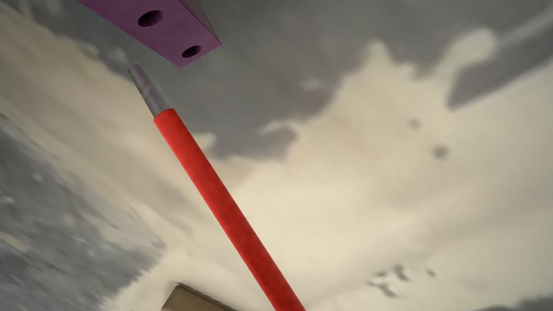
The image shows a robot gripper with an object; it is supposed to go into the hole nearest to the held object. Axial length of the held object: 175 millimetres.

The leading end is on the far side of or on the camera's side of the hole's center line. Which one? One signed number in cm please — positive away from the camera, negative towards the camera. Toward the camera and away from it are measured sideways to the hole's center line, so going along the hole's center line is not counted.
-0.39
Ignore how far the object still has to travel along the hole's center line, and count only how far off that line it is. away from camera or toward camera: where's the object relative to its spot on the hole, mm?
toward camera, 3.9 mm
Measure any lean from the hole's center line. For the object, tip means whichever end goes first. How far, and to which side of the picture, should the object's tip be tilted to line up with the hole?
6° to the right
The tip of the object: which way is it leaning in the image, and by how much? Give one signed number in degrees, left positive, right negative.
6°
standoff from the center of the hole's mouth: 1.21 cm
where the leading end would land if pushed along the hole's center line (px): (112, 26)
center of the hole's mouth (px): (151, 18)
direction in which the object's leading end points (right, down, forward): [-0.56, -0.83, 0.09]
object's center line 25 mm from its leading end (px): (187, 151)
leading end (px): (133, 68)
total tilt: 6°
